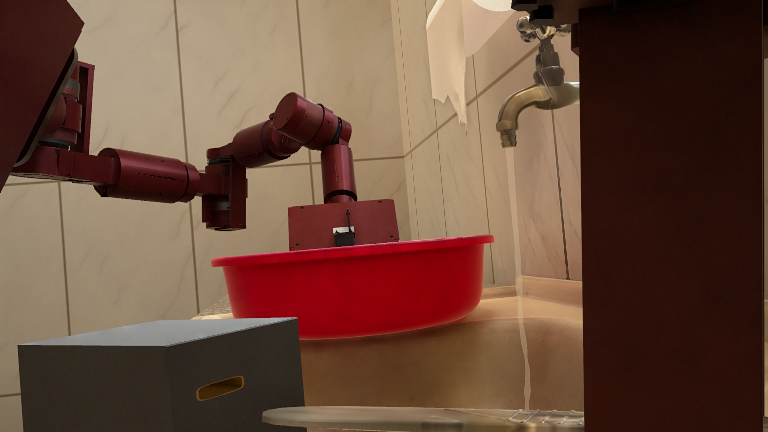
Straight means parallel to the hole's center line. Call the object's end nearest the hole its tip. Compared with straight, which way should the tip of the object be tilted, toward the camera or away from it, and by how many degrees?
Away from the camera, 3°
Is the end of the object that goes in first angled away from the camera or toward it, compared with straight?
toward
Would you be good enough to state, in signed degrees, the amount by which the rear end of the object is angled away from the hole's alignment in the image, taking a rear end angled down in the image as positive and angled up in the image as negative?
-2°
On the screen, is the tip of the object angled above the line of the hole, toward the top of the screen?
No
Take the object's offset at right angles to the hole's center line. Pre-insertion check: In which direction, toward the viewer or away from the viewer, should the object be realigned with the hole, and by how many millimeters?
Away from the viewer, 1.5 mm
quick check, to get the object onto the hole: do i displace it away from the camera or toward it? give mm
away from the camera, 1.5 mm
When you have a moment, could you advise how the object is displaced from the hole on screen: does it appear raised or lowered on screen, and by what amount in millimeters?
Lowered, 5.0 mm
